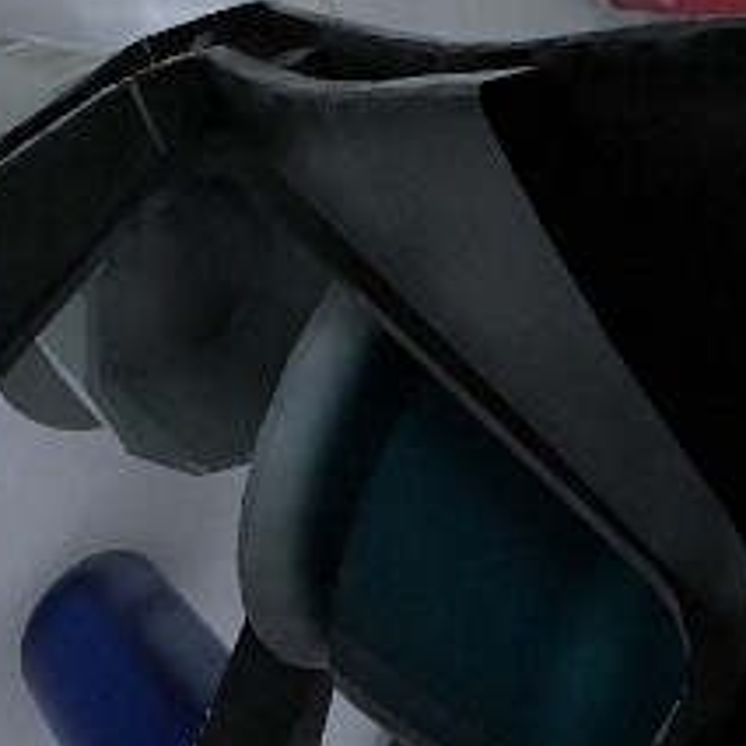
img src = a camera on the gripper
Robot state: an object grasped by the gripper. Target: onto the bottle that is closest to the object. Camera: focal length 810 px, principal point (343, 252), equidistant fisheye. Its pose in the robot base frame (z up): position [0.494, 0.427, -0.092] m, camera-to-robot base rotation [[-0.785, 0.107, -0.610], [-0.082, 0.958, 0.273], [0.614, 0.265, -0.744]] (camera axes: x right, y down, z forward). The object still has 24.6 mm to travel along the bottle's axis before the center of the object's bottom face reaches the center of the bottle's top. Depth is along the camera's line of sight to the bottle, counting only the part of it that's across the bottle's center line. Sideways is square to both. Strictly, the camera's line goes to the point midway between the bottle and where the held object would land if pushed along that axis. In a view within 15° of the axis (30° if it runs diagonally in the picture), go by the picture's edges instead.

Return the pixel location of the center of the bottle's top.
(243, 323)
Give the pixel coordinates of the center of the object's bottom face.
(464, 412)
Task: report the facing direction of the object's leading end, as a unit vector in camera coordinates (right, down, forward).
[-0.62, -0.26, 0.74]
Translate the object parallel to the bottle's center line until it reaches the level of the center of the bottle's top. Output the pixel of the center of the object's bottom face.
(270, 302)
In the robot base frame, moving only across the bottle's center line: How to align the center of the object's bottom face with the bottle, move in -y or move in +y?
+y
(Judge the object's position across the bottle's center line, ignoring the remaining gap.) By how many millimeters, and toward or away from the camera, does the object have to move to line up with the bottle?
1 mm toward the camera.
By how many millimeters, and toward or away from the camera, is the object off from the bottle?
1 mm away from the camera.
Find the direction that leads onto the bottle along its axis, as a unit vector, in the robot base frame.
[0.00, 0.00, -1.00]
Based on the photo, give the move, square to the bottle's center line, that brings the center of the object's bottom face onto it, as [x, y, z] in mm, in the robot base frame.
[2.8, 1.5, 0.0]
